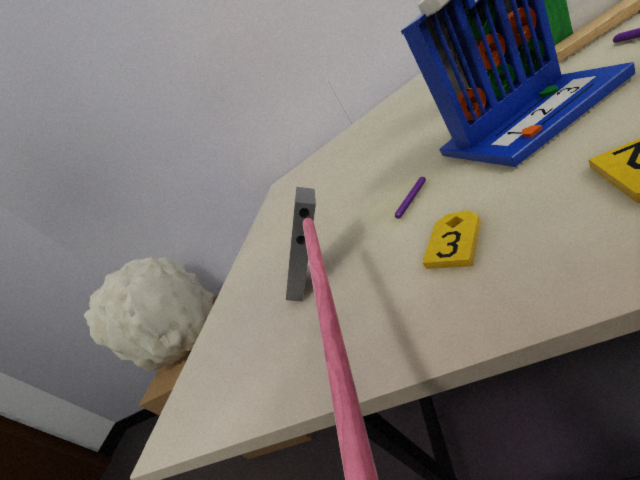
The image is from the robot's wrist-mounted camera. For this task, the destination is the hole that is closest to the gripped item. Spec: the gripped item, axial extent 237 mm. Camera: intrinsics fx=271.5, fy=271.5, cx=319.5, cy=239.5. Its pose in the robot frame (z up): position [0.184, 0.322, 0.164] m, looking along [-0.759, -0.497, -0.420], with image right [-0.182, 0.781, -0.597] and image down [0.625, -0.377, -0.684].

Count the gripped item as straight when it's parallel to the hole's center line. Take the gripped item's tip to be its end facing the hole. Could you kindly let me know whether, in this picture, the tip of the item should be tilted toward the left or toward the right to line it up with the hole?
The tip should be tilted toward the right.
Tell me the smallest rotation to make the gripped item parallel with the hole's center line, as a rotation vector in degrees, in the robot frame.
[1, -2, -4]
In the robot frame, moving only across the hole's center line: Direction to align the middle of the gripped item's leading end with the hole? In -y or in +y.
-y
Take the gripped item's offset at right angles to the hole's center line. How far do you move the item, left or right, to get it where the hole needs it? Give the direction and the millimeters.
3 mm left
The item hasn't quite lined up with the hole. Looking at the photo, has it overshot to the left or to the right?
It has overshot to the right.
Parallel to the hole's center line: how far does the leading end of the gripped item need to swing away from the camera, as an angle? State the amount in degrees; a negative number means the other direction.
-0.6
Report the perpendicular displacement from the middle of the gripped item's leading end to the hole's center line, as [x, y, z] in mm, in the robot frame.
[0.6, -2.2, 1.5]
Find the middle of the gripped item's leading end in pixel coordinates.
(307, 219)
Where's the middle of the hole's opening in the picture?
(304, 212)
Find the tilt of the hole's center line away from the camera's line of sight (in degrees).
23.9°
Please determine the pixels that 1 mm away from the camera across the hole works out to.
1.0
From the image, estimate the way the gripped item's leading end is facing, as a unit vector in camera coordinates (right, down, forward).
[-0.13, -0.48, 0.87]
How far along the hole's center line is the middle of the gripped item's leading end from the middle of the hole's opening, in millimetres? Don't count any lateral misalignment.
14 mm
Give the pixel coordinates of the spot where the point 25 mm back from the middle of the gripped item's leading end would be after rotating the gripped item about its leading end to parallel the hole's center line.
(307, 232)
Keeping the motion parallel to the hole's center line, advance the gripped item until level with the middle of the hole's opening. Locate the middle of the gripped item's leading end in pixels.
(307, 212)
